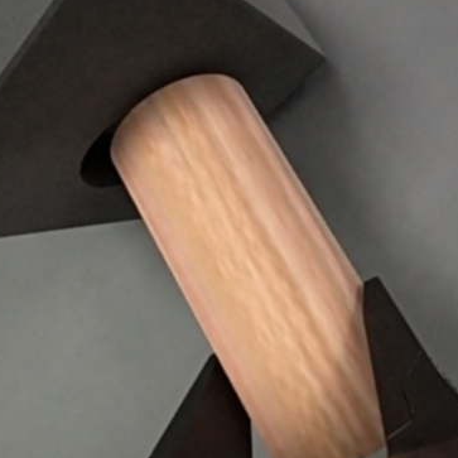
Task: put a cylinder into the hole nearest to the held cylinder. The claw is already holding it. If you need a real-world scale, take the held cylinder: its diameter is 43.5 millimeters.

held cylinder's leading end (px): (180,128)
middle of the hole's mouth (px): (146,142)
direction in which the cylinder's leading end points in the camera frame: [-0.49, -0.85, 0.19]
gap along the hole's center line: 4 mm
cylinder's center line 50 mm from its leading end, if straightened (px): (276,268)
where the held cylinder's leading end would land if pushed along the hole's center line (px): (172,117)

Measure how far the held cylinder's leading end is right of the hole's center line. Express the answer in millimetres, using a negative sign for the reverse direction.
11

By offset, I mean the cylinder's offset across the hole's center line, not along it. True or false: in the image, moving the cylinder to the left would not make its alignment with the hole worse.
True

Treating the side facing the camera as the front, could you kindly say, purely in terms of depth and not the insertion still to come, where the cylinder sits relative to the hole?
In front of it

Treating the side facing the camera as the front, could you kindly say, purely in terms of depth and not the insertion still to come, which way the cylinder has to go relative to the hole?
Toward the back

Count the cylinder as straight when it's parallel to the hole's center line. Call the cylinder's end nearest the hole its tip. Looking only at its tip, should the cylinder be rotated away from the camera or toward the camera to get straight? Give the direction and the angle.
Toward the camera, 7°

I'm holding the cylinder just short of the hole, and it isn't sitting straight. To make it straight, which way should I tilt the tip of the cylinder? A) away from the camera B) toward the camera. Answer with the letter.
B
